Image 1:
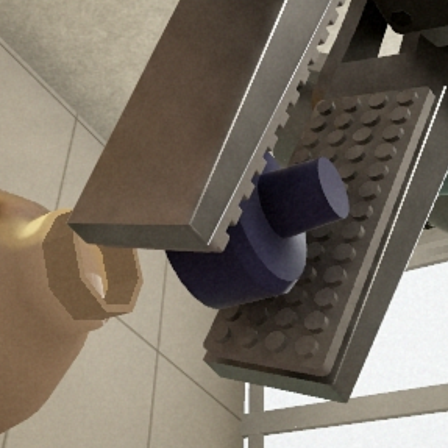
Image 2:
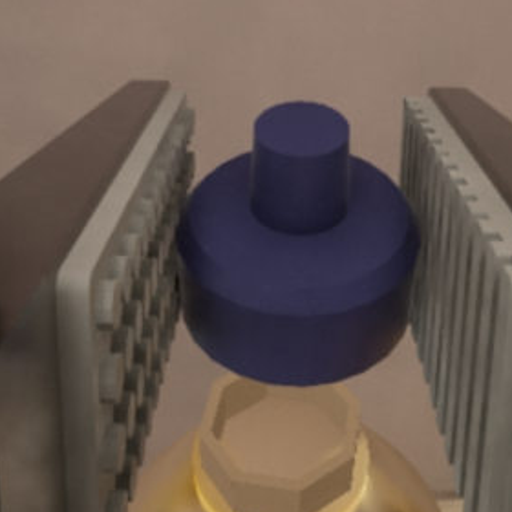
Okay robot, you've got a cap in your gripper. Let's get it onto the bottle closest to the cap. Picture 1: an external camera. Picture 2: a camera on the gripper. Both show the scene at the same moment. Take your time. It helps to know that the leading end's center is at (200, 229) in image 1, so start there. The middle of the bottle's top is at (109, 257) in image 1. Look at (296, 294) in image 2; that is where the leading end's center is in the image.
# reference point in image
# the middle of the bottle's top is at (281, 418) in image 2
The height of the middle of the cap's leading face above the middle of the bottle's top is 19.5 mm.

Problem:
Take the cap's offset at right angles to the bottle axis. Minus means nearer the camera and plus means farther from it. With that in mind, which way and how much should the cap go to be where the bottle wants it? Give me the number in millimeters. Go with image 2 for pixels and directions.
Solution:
-1.7 mm
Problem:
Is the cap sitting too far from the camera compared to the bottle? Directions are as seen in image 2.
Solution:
Yes
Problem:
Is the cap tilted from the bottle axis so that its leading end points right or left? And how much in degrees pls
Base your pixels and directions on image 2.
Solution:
1° left
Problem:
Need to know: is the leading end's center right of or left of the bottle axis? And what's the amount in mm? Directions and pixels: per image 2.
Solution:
1.6 mm right
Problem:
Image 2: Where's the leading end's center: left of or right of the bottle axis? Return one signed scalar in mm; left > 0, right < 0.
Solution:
-1.6
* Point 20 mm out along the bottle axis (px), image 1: (209, 226)
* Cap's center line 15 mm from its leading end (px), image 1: (287, 201)
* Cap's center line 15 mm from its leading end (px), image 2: (299, 186)
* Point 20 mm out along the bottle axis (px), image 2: (281, 302)
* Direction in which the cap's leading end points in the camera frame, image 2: [-0.03, 0.79, 0.61]
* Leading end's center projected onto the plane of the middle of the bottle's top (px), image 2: (294, 406)
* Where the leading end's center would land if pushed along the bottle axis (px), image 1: (102, 260)
